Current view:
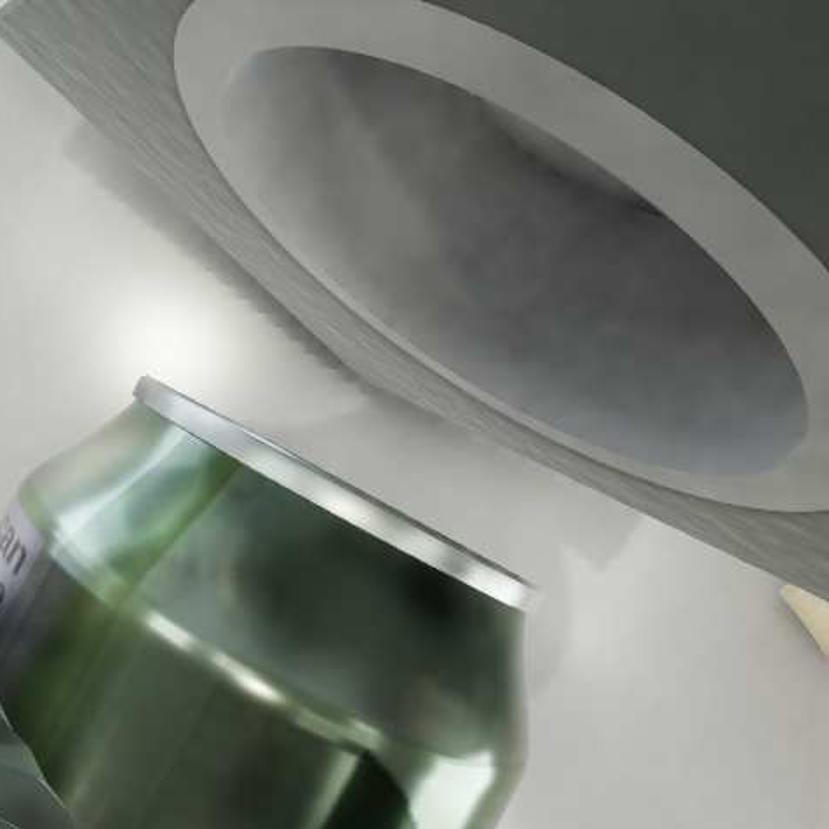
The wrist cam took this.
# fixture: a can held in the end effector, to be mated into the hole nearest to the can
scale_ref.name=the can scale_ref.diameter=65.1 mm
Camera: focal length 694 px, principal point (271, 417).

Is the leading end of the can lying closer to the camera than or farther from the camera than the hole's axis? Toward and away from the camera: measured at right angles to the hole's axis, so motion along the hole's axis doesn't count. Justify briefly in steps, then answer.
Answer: Leading end at (336, 477), hole at (465, 294)
Gap along the axis ≈ 25.9 mm
Pushed straight in, it lands at (460, 308)
Its miss has a component of 15.0 px farther from the camera
Scale that way ≈ 2.73 px/mm
Offset = 15.0 / 2.73 = 5.5 mm
Final answer: farther

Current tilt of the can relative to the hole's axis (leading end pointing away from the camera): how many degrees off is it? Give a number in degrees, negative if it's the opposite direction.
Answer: -1

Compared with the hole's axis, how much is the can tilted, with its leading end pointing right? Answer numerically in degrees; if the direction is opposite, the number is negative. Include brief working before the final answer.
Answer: Leading end at (336, 477)
30 mm back along its center line: (220, 694)
If it were straight, that would be at (190, 676)
The difference has a component of 34.6 px right
At about 8.33 px/mm, that's 34.6 / 8.33 = 4.2 mm
Its rear end leans asin(4.2 / 30) = 8° that way, so its leading end points left
Final answer: -8
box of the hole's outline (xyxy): [221, 47, 804, 476]
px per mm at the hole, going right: 8.7
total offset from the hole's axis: 5.5 mm
